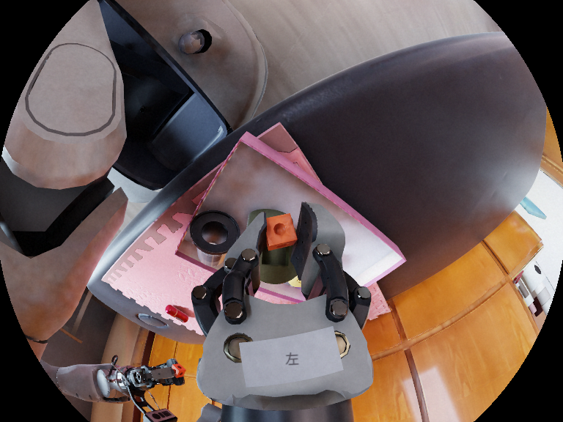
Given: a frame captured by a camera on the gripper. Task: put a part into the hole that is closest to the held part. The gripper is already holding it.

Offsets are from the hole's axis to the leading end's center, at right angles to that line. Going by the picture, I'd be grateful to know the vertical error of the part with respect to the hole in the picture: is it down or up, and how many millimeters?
Up, 10.1 mm
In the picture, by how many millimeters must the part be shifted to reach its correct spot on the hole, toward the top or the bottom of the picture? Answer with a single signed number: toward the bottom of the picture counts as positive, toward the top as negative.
+10.1 mm
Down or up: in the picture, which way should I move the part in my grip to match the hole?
down
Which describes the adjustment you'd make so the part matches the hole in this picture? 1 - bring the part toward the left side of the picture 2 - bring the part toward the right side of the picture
2
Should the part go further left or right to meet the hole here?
right
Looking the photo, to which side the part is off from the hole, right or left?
Left
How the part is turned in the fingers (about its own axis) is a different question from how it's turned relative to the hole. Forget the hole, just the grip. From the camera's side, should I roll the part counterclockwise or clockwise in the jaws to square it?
clockwise
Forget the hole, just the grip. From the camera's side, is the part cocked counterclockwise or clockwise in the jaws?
counterclockwise
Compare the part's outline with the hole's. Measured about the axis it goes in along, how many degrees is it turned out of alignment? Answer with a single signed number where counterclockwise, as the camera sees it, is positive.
+17 degrees
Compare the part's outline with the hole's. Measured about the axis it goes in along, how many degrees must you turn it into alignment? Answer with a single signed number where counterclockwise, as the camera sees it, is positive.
-17 degrees
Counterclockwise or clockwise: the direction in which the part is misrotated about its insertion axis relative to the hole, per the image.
counterclockwise
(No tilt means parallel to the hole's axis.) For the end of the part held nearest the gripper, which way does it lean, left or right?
left
